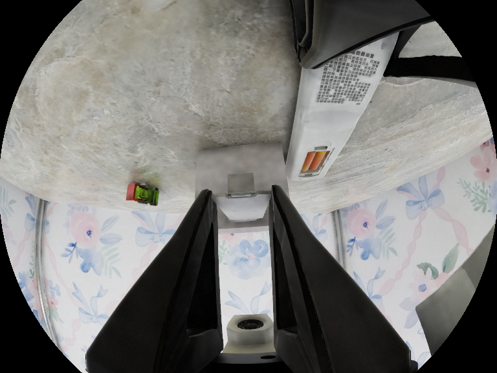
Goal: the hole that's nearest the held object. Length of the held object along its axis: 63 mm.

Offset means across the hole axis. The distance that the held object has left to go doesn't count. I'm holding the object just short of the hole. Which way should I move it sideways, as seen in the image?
Left.
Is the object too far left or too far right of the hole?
right
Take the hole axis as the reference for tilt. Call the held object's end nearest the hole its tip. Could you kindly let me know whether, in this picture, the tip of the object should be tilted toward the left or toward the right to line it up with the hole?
The tip should be tilted toward the right.
